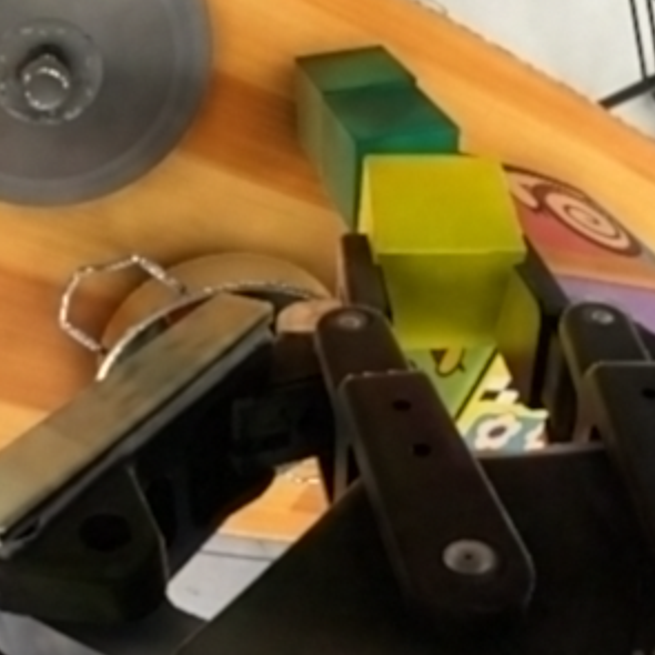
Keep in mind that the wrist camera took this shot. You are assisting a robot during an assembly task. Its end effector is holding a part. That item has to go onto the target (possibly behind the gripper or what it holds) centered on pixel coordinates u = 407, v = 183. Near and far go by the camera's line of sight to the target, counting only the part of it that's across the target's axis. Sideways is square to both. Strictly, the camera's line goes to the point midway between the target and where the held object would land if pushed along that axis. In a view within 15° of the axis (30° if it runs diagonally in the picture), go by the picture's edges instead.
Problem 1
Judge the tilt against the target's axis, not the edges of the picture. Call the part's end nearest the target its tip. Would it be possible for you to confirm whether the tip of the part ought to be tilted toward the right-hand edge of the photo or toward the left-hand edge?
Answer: It ought to be tilted toward the left-hand edge.
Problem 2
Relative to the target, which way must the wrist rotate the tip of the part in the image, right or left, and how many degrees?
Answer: Left, 19 degrees
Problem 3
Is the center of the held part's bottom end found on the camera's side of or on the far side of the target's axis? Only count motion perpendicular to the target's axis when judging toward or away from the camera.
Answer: camera's side
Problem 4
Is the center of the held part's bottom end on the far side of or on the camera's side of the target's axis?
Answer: camera's side
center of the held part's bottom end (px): (425, 207)
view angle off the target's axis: 38°
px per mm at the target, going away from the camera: 3.0
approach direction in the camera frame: [-0.30, -0.48, 0.83]
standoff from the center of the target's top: 28 mm
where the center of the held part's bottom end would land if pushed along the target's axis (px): (381, 150)
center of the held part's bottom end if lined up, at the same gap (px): (452, 241)
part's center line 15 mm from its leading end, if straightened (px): (453, 243)
